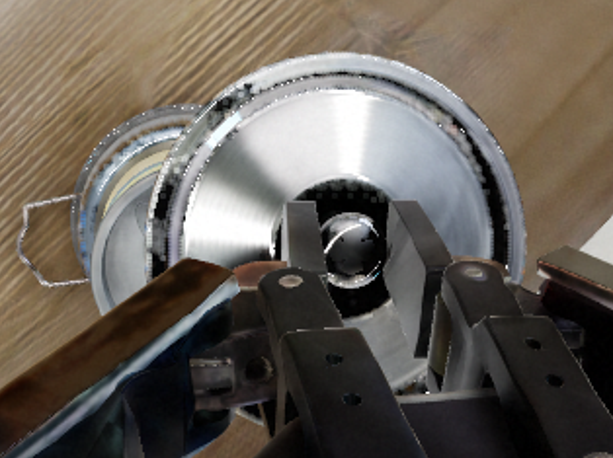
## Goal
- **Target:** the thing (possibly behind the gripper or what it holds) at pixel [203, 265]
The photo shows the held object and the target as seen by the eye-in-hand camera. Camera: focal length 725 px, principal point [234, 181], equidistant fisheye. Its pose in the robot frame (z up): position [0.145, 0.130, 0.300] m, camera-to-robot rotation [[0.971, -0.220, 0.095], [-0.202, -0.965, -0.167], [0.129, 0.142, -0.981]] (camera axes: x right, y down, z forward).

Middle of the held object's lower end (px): [341, 247]
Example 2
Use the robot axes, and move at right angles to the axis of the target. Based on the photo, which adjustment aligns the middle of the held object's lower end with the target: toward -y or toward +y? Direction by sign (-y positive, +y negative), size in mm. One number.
+7.5
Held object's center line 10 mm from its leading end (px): [348, 249]
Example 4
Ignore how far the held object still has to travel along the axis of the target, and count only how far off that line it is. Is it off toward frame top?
Yes
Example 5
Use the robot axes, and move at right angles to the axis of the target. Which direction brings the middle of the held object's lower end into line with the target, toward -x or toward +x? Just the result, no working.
-x
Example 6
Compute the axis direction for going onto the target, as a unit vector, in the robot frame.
[0.00, 0.00, -1.00]
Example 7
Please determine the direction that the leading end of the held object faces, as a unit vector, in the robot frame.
[0.06, -0.19, -0.98]
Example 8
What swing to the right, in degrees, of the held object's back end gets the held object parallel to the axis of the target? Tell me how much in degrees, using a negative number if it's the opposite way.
+5
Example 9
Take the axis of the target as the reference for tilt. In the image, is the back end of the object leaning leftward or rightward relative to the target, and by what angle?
Leftward, 5°
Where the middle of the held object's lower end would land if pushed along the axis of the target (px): [305, 216]
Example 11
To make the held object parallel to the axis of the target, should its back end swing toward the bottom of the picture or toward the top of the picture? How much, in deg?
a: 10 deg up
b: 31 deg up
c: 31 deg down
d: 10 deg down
d
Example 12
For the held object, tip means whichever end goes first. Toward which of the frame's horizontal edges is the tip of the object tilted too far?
Toward the bottom edge
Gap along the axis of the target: 40.9 mm
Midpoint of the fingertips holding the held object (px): [348, 232]
